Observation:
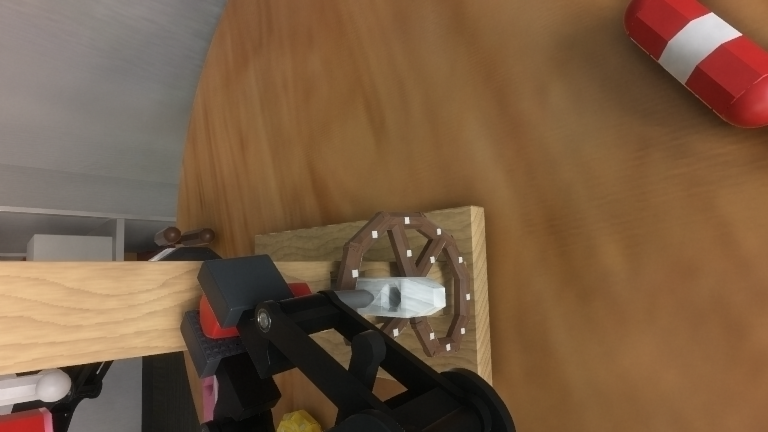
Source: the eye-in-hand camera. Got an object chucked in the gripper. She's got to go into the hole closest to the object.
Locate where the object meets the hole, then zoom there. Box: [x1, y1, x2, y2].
[330, 240, 430, 340]
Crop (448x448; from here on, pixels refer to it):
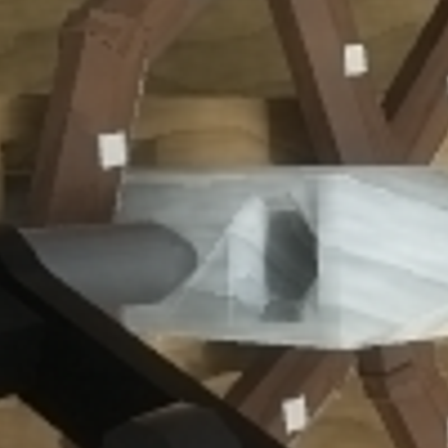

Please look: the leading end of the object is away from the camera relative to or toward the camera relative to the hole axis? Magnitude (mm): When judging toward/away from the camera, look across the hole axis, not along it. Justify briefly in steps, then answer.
Leading end at (189, 257), hole at (272, 256)
Gap along the axis ≈ 3.0 mm
Pushed straight in, it lands at (217, 255)
Its miss has a component of 54.1 px away from the camera
Scale that way ≈ 9.2 px/mm
Offset = 54.1 / 9.2 = 5.9 mm
Final answer: Away, 5.9 mm

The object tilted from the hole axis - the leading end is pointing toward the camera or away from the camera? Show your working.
If it were straight, the object would be seen about 47° from end-on
It's seen about 51° from end-on
Its back end leans 51 - 47 = 4° away from the camera, so its leading end points toward the camera
Final answer: Toward

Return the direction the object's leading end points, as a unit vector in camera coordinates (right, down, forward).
[0.76, 0.04, 0.65]
